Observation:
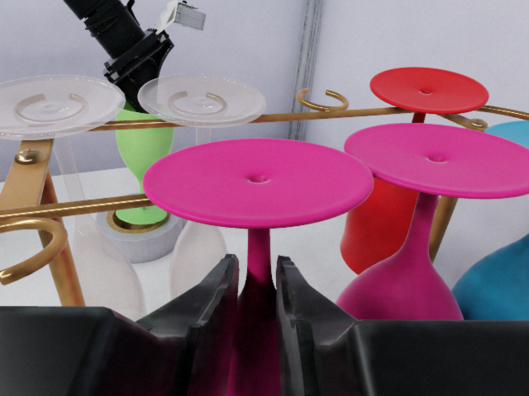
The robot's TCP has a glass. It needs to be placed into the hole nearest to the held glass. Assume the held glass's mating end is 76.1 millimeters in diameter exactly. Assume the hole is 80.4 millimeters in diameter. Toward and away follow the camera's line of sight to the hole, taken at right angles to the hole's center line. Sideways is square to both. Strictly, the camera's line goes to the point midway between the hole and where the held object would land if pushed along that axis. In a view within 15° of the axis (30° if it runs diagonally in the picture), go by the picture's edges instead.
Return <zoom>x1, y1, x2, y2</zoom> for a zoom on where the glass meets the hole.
<zoom>50, 90, 240, 280</zoom>
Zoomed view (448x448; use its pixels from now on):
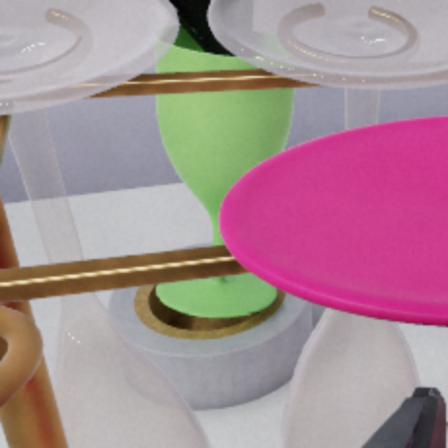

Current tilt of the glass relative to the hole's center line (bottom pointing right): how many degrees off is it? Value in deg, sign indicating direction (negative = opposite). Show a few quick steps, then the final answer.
Bottom at (217, 290)
50 mm back along its center line: (221, 221)
If it were straight, that would be at (209, 227)
The difference has a component of 12.8 px right
At about 1.65 px/mm, that's 12.8 / 1.65 = 7.8 mm
Its upper end leans asin(7.8 / 50) = 9° that way, so its bottom points left
Answer: -9

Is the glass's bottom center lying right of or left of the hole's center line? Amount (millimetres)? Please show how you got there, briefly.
Bottom at (217, 290), hole at (211, 293)
Gap along the axis ≈ 9.1 mm
Pushed straight in, it lands at (219, 301)
Its miss has a component of 6.3 px right
Scale that way ≈ 1.57 px/mm
Offset = 6.3 / 1.57 = 4.0 mm
Answer: 4.0 mm right

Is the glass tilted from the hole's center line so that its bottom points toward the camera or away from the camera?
toward

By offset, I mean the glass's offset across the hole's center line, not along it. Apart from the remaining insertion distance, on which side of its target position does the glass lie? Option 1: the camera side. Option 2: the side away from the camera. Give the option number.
1

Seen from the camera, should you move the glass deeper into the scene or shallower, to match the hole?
Deeper

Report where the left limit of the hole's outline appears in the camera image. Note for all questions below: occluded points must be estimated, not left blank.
(148, 302)

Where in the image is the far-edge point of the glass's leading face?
(212, 265)

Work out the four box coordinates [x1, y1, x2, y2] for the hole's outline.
[148, 259, 272, 330]

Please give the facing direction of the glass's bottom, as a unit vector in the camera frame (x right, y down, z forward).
[-0.17, 0.90, 0.39]

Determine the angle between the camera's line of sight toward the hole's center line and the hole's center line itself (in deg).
54

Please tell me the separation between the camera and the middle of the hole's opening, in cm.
61.8 cm
